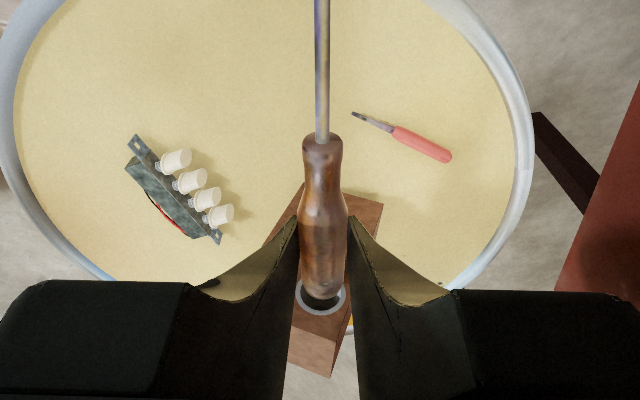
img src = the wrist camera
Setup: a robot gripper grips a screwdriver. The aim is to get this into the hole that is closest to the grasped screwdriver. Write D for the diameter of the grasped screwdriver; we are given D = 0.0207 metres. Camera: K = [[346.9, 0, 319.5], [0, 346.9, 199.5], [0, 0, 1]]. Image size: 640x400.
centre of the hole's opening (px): (320, 292)
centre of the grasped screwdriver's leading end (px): (322, 285)
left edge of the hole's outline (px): (300, 290)
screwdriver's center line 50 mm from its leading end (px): (322, 213)
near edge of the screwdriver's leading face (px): (321, 301)
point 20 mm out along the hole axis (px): (322, 269)
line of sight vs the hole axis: 33 deg
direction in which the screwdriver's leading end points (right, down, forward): [0.01, 0.75, 0.67]
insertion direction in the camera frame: [-0.05, 0.74, 0.67]

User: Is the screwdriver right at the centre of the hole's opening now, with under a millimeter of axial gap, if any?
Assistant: no
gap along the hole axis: 10 mm
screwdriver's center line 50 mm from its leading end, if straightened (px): (329, 214)
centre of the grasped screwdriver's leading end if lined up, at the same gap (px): (321, 281)
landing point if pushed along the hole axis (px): (321, 295)

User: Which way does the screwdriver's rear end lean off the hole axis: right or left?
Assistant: left

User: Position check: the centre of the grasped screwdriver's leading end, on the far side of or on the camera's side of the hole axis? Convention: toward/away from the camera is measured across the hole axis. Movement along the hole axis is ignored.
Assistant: camera's side

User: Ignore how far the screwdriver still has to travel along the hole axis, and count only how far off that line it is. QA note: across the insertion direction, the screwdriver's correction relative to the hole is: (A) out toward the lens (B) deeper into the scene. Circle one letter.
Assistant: B

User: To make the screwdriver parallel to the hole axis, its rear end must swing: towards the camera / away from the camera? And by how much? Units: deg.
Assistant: 0 deg
